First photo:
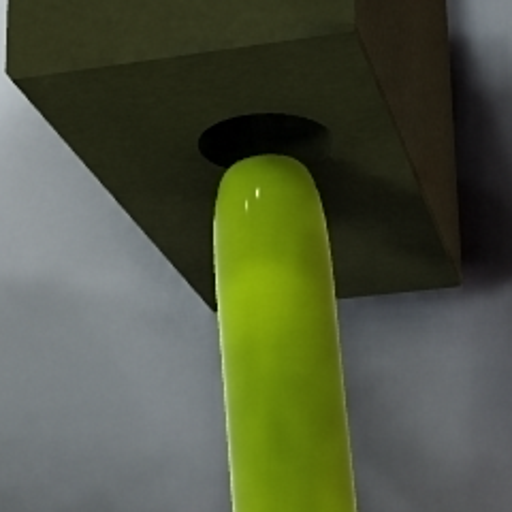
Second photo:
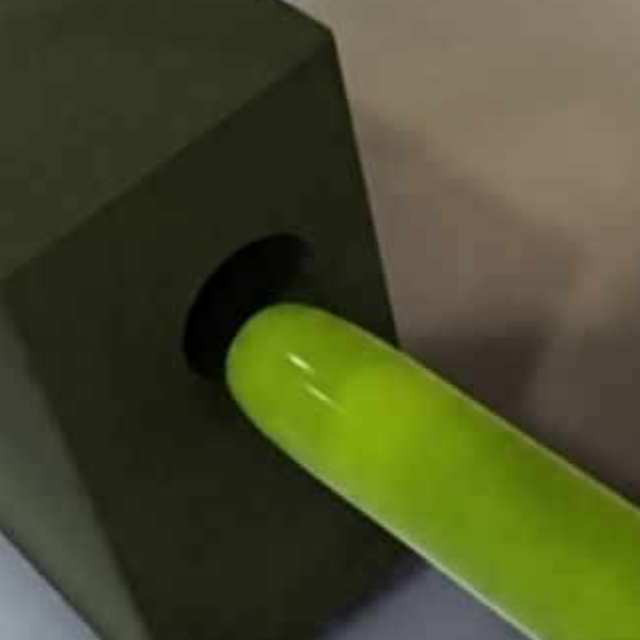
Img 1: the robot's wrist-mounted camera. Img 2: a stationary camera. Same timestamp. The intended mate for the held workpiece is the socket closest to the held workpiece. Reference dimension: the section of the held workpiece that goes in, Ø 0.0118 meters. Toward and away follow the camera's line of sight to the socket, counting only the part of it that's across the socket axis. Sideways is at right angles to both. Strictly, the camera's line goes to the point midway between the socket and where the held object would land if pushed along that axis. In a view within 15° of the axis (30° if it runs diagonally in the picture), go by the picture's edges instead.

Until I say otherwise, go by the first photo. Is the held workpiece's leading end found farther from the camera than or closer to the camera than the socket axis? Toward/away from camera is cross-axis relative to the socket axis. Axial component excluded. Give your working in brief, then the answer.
The first photo: leading end at (264, 168), socket at (266, 144)
The second photo: leading end at (258, 345), socket at (251, 308)
Let g be the gap along the axis, d the offset away from the first photo's camera, and s the offset to the right in the first photo
s ≈ -0.3 mm
In the first photo it looks 2.4 mm out along the axis: 0.9 g + 0.43 d = 2.4
In the second photo it looks 2.0 mm across the axis (down is positive): 0.6 d - 0.8 s = 2.0
Solving: g = 1.3 mm, d = 2.9 mm
Answer: farther
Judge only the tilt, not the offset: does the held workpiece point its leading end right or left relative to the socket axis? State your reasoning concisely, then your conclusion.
Leading end at (264, 168)
30 mm back along its center line: (290, 450)
If it were straight, that would be at (270, 452)
The difference has a component of 20.6 px right
At about 10.33 px/mm, that's 20.6 / 10.33 = 2.0 mm
Its rear end leans asin(2.0 / 30) = 4° that way, so its leading end points left
Answer: left
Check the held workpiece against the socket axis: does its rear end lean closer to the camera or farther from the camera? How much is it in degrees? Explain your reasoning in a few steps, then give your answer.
If it were straight, the held workpiece would be seen about 65° from end-on
It's seen about 65° from end-on
Its rear end leans 65 - 65 = 0°
Answer: 0 degrees
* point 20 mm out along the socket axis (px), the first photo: (270, 332)
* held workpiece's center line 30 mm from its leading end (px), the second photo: (541, 541)
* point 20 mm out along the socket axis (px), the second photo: (418, 441)
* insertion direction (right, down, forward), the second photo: [-0.51, -0.54, 0.67]
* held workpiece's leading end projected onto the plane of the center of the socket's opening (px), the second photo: (248, 336)
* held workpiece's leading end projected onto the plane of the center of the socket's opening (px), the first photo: (264, 156)
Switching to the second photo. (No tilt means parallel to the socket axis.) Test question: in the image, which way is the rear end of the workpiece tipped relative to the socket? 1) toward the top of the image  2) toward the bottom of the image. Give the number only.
1
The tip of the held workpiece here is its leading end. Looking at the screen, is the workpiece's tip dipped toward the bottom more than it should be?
Yes
